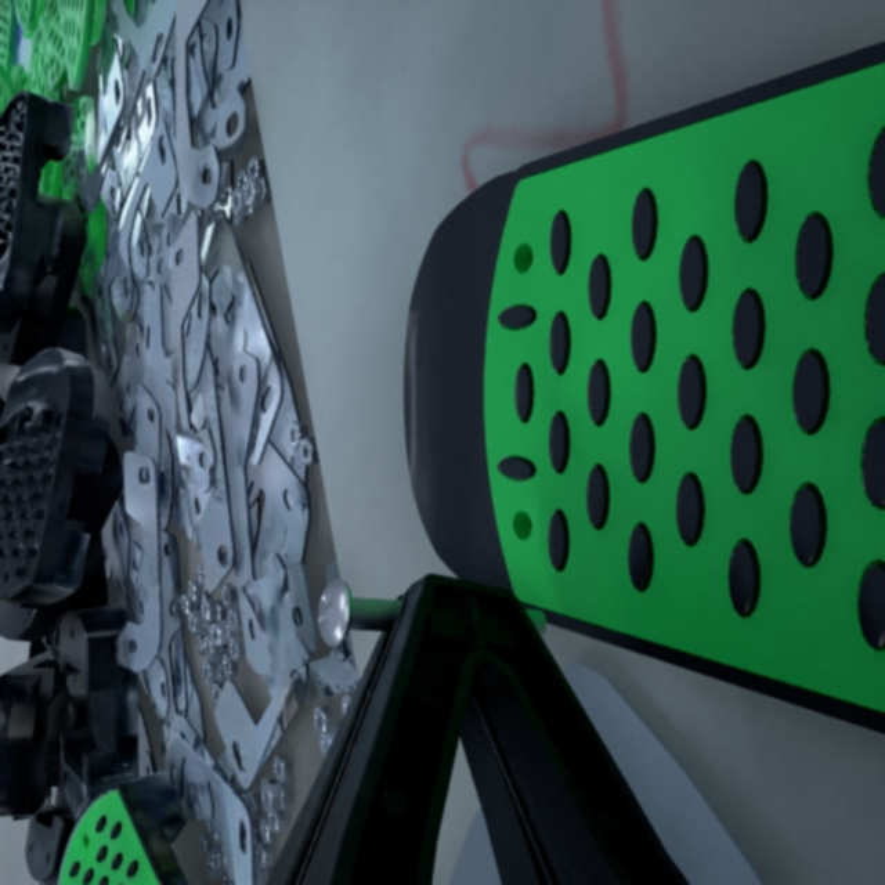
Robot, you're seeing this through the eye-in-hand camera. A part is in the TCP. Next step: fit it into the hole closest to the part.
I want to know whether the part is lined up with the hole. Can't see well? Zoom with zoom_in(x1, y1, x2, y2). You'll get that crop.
zoom_in(300, 410, 690, 800)
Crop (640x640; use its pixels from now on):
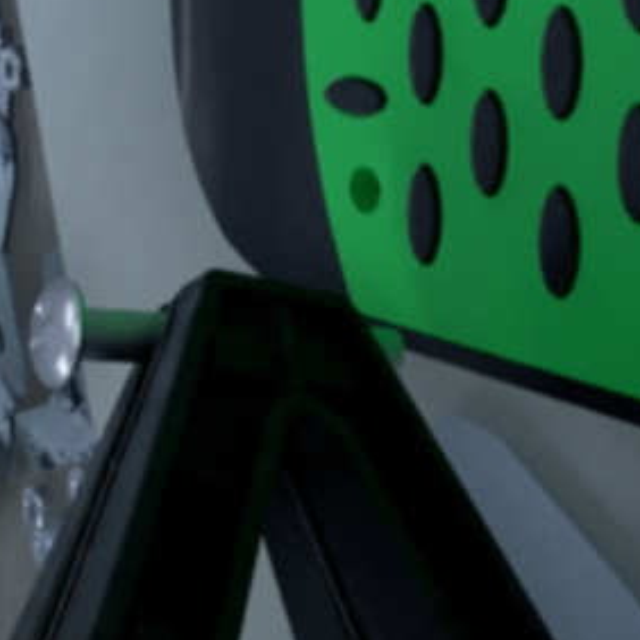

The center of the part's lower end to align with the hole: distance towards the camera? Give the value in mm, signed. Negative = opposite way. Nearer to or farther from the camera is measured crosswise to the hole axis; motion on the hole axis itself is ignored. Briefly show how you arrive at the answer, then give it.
Leading end at (390,352), hole at (364,190)
Gap along the axis ≈ 4.5 mm
Pushed straight in, it lands at (432,344)
Its miss has a component of 41.0 px nearer to the camera
Scale that way ≈ 7.42 px/mm
Offset = 41.0 / 7.42 = 5.5 mm
So: -5.5

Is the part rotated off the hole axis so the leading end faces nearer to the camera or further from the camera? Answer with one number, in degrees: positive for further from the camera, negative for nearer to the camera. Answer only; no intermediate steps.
-4

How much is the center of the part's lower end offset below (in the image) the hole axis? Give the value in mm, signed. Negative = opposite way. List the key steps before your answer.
Leading end at (390,352), hole at (364,190)
Gap along the axis ≈ 4.5 mm
Pushed straight in, it lands at (432,344)
Its miss has a component of 162.4 px toward the bottom of the picture
Scale that way ≈ 11.67 px/mm
Offset = 162.4 / 11.67 = 13.9 mm
So: 13.9

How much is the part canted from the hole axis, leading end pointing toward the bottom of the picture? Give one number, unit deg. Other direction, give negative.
11

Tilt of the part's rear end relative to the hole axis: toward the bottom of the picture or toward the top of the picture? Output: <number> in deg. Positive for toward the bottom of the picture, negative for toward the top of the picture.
-11
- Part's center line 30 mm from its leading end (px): (52,332)
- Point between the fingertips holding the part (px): (239,333)
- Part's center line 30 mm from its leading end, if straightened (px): (65,415)
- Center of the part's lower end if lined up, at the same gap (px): (324,194)
